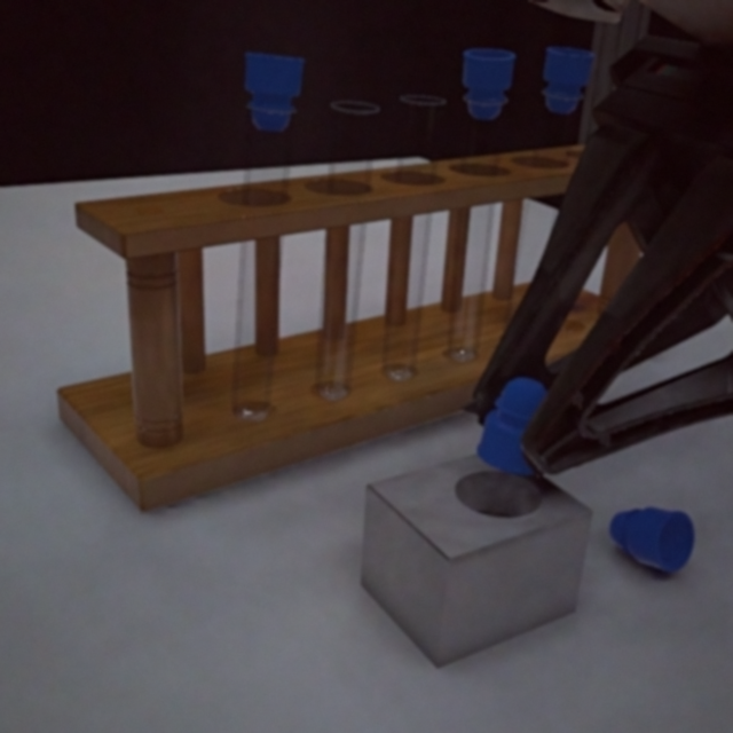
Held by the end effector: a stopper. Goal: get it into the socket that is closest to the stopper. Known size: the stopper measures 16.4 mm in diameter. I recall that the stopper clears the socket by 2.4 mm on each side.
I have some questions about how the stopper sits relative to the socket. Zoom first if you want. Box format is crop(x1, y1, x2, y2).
crop(410, 340, 620, 550)
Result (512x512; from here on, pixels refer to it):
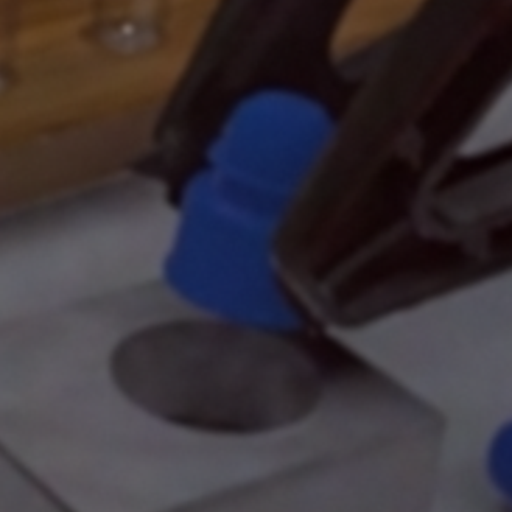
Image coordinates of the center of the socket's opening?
[215, 374]
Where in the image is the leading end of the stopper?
[241, 288]
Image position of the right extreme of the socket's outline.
[322, 390]
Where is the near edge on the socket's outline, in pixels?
[207, 432]
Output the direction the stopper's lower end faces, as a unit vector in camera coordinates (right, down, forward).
[-0.18, 0.92, 0.35]
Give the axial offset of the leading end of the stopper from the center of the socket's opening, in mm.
7 mm
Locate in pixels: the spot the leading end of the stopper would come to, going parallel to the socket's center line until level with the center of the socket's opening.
[233, 351]
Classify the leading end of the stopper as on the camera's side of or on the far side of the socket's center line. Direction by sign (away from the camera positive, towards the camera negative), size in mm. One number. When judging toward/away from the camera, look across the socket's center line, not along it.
5
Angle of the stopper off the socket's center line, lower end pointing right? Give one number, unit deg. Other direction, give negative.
-7
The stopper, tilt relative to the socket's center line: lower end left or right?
left
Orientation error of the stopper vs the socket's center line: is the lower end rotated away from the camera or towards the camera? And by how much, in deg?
towards, 5°
